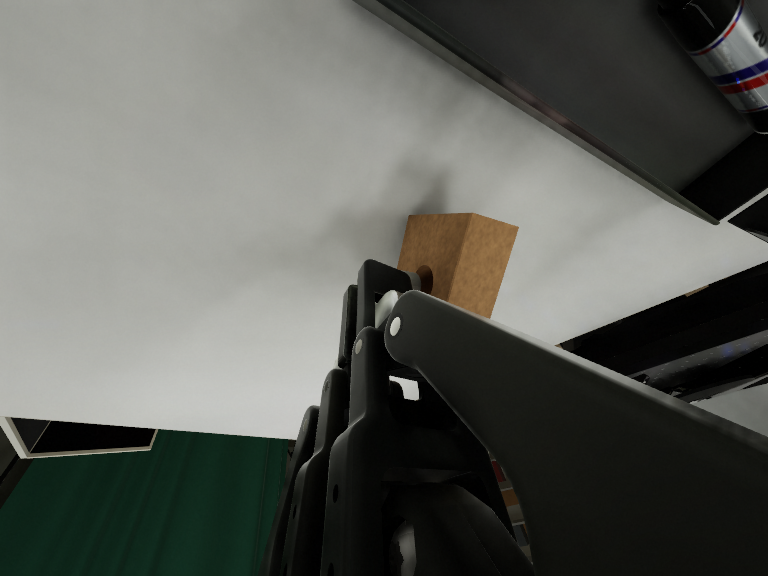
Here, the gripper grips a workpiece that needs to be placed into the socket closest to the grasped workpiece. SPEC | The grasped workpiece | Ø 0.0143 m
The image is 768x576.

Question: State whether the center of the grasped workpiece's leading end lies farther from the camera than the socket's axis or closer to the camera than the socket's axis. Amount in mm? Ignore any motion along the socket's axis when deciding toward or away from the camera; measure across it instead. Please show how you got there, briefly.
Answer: Leading end at [411, 286], socket at [421, 284]
Gap along the axis ≈ 3.7 mm
Pushed straight in, it lands at [417, 287]
Its miss has a component of 3.5 px farther from the camera
Scale that way ≈ 1.02 px/mm
Offset = 3.5 / 1.02 = 3.4 mm
So: farther, 3.4 mm
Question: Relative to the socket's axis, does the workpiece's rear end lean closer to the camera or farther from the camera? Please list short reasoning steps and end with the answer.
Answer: Leading end at [411, 286]
10 mm back along its center line: [396, 284]
If it were straight, that would be at [393, 283]
The difference has a component of 1.9 px closer to the camera
At about 0.86 px/mm, that's 1.9 / 0.86 = 2.2 mm
Its rear end leans asin(2.2 / 10) = 13° that way, so its leading end points farther from the camera
So: closer
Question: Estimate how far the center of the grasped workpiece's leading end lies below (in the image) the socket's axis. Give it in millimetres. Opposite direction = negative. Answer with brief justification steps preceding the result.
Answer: Leading end at [411, 286], socket at [421, 284]
Gap along the axis ≈ 3.7 mm
Pushed straight in, it lands at [417, 287]
Its miss has a component of 3.5 px down in the image
Scale that way ≈ 1.98 px/mm
Offset = 3.5 / 1.98 = 1.8 mm
So: 1.8
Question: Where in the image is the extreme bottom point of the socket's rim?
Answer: [419, 303]
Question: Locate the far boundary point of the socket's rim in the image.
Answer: [412, 282]
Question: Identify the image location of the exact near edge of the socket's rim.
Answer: [432, 285]
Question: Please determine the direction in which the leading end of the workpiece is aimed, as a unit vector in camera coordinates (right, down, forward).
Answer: [0.82, 0.09, 0.57]
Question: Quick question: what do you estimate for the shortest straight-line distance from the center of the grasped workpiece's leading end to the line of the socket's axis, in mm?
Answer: 3.8 mm
